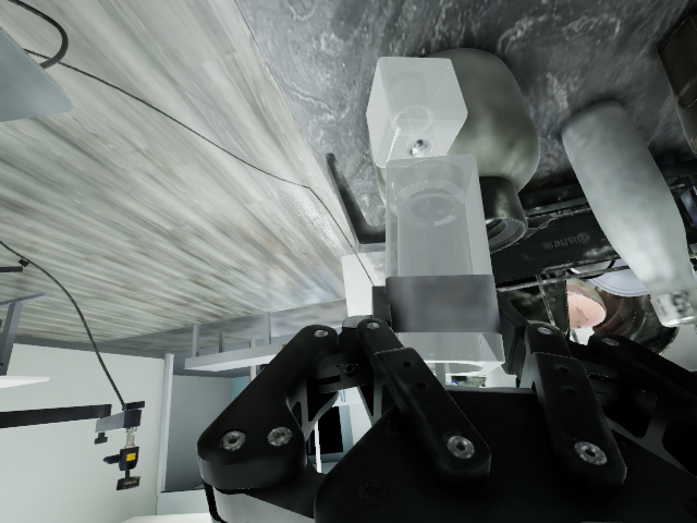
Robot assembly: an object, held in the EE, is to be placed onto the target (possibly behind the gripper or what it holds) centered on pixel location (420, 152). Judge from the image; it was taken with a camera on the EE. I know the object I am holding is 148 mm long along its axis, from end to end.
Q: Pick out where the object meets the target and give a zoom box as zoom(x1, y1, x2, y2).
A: zoom(350, 130, 470, 250)
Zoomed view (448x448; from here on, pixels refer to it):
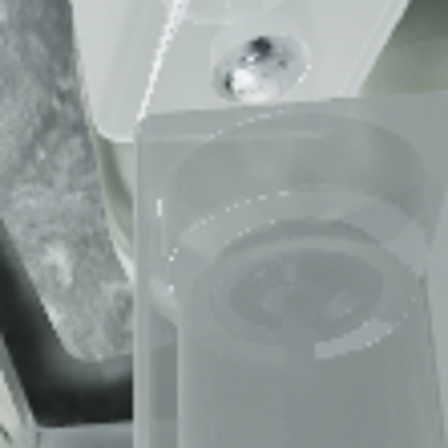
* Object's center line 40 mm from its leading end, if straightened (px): x=346, y=431
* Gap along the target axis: 22.4 mm
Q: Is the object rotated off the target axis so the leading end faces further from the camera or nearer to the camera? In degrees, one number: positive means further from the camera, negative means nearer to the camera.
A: 6
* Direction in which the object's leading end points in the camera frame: [0.04, -0.91, 0.42]
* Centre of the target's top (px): x=264, y=84
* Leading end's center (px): x=290, y=202
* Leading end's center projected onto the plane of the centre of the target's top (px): x=262, y=87
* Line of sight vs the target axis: 53°
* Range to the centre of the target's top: 22.3 cm
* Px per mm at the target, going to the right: 6.3
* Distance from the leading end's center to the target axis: 0.7 mm
